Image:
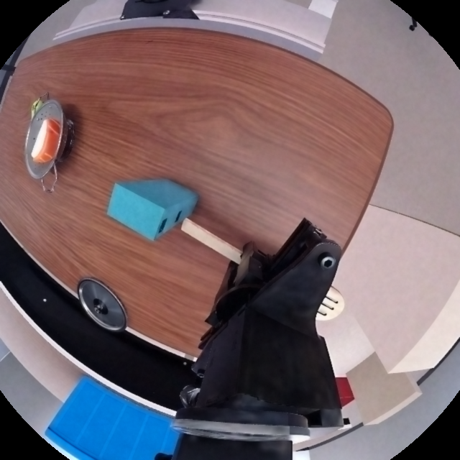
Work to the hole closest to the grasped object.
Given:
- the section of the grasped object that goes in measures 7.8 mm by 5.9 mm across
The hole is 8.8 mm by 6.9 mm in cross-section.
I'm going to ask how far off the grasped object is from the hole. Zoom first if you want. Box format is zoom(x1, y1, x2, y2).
zoom(150, 170, 250, 270)
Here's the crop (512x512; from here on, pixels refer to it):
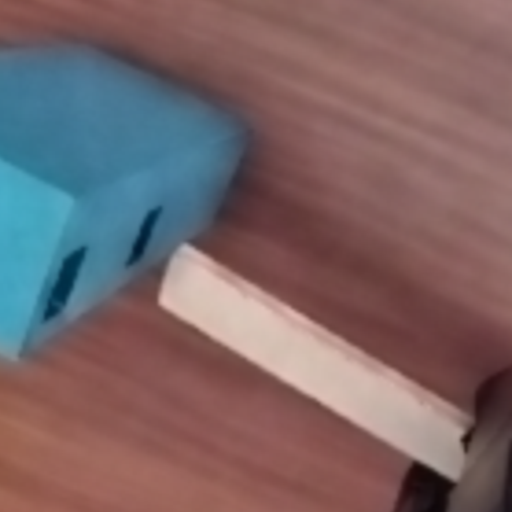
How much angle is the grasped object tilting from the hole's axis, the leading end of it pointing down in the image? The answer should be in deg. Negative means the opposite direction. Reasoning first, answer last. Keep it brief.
Leading end at (166, 269)
30 mm back along its center line: (361, 386)
If it were straight, that would be at (369, 371)
The difference has a component of 16.7 px down in the image
At about 7.62 px/mm, that's 16.7 / 7.62 = 2.2 mm
Its tail end leans asin(2.2 / 30) = 4° that way, so its leading end points up in the image
Final answer: -4
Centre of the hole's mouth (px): (143, 236)
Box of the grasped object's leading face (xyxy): [147, 241, 185, 298]
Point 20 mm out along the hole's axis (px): (271, 301)
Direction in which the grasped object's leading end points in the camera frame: [-0.86, -0.51, -0.05]
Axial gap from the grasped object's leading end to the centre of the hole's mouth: 6.0 mm
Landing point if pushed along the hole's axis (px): (127, 249)
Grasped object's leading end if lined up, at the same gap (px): (181, 256)
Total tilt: 4 degrees
